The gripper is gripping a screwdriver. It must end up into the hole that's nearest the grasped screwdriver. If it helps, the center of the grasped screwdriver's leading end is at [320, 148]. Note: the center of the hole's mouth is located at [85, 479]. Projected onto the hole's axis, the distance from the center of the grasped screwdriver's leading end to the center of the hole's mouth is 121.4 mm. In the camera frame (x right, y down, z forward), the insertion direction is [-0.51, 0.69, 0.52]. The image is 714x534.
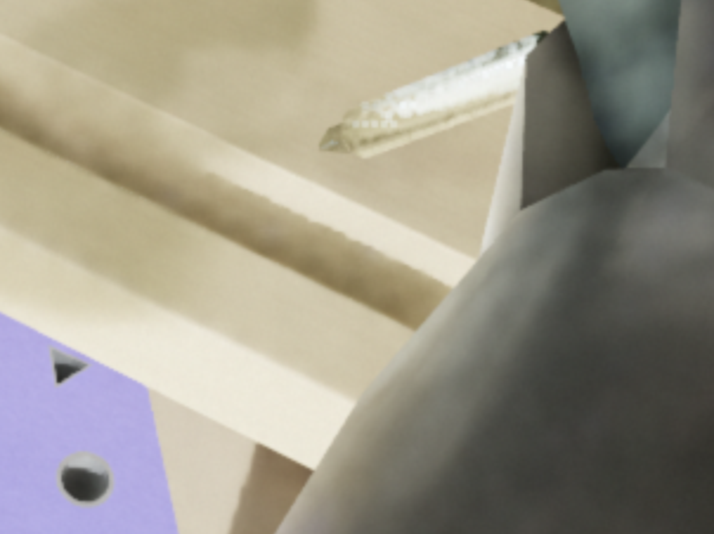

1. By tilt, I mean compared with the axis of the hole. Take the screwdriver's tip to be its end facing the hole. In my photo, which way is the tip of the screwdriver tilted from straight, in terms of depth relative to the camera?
Away from the camera

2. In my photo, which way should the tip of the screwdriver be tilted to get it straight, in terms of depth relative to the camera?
Toward the camera

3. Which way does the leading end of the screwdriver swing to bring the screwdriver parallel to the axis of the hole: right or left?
Right

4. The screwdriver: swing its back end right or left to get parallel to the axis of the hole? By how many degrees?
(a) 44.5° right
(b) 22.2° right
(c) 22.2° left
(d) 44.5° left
c

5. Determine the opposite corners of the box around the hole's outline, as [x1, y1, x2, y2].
[61, 456, 109, 502]

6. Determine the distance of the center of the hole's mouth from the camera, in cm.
35.7 cm

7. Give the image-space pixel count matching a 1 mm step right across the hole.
4.4

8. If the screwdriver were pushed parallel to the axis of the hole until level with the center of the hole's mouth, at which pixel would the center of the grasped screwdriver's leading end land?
[85, 479]
